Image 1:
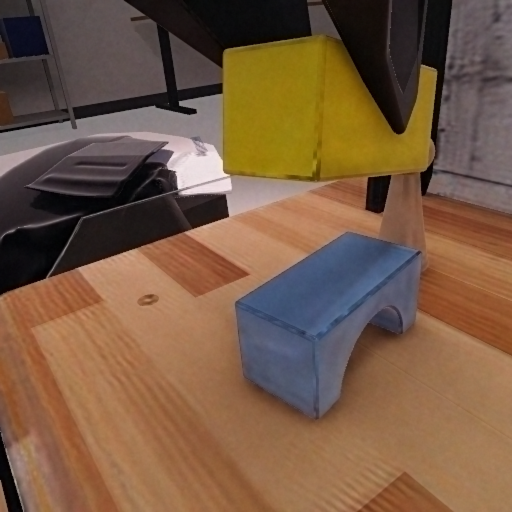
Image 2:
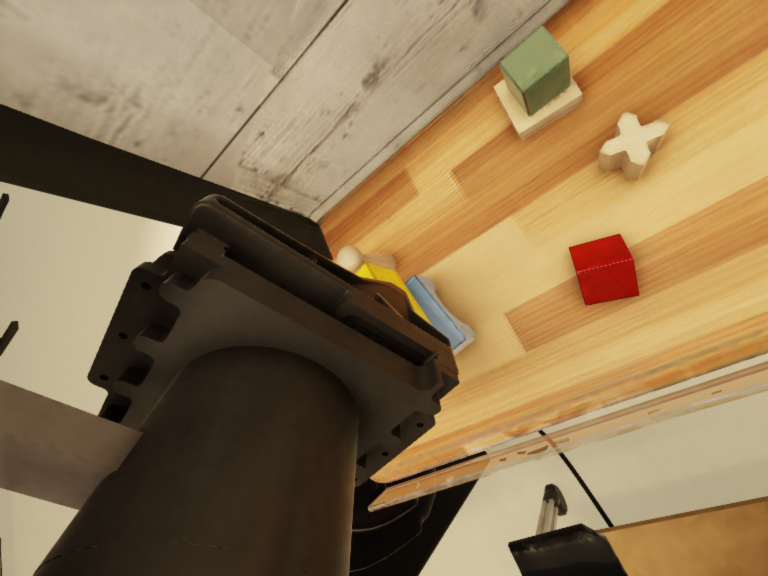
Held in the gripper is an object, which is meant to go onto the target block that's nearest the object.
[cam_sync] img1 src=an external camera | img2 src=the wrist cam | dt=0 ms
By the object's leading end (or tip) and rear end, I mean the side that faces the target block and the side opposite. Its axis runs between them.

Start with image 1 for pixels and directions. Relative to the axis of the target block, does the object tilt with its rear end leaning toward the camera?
No
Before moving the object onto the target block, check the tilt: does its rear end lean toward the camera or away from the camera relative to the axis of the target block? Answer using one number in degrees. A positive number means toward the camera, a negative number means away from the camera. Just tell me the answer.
-13
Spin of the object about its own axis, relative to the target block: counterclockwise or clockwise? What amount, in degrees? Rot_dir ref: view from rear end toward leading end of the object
Counterclockwise, 2°
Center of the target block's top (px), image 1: (334, 273)
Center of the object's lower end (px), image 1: (334, 172)
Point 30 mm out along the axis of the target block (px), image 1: (334, 181)
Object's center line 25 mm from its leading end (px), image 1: (340, 77)
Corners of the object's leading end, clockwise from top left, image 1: (220, 174), (345, 166), (428, 171), (316, 183)
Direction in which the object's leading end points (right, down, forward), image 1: [-0.02, 0.97, 0.25]
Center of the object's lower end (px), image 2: (403, 319)
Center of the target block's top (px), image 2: (424, 318)
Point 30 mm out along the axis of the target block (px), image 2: (405, 318)
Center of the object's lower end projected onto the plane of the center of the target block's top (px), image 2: (424, 318)
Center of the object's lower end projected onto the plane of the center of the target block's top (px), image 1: (334, 274)
